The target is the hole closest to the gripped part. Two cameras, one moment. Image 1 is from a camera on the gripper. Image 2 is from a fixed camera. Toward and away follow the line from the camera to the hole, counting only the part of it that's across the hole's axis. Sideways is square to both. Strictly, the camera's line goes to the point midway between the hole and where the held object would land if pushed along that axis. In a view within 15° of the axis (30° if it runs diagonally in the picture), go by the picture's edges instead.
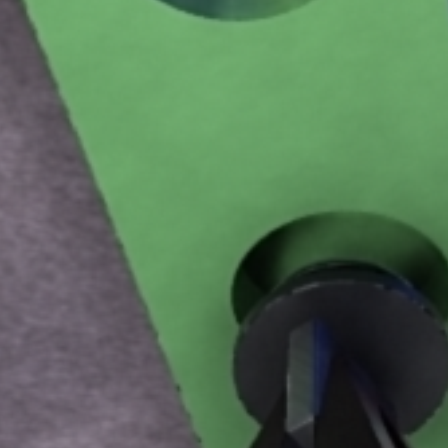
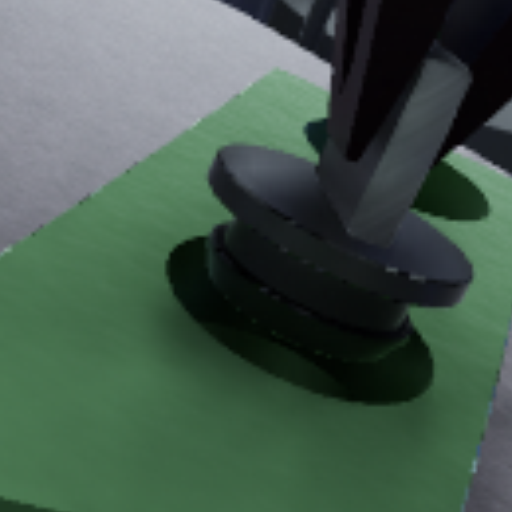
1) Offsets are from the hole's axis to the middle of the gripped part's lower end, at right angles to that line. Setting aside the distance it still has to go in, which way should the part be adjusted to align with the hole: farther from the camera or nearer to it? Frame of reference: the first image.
Nearer

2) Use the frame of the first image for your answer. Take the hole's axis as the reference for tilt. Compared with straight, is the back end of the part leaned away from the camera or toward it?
Toward the camera

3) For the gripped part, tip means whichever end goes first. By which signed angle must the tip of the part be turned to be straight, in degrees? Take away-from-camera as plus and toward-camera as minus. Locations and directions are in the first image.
-6°

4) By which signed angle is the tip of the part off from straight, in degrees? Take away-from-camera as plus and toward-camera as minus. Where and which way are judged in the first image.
+6°
